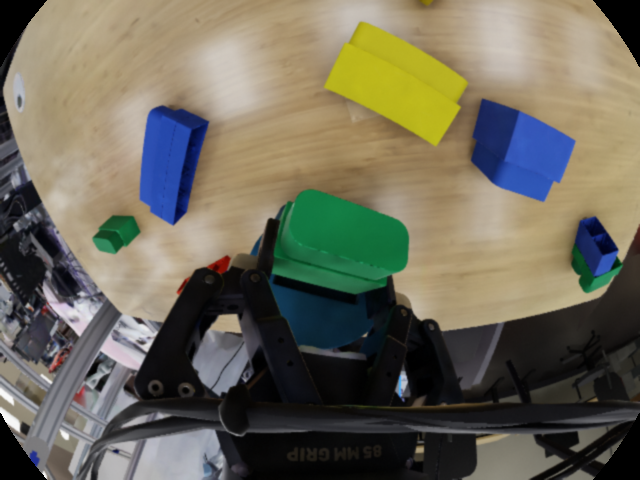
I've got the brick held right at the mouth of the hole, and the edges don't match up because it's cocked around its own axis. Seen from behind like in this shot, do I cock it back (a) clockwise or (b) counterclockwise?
a
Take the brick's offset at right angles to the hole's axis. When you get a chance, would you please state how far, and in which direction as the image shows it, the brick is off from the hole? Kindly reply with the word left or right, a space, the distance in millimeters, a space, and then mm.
left 5.3 mm
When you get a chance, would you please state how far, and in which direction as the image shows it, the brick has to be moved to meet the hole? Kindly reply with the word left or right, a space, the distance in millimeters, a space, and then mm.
right 5.3 mm
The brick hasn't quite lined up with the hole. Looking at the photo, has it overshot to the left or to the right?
It has overshot to the left.
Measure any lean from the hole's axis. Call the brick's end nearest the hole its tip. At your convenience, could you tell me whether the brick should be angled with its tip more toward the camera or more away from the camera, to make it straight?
Toward
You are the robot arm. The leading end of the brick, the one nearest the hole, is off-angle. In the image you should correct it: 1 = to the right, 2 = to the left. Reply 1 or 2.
1
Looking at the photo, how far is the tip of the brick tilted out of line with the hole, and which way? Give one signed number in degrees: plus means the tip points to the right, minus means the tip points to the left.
-13°
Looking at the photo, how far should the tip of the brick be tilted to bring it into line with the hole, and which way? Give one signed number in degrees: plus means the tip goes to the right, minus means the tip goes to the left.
13°
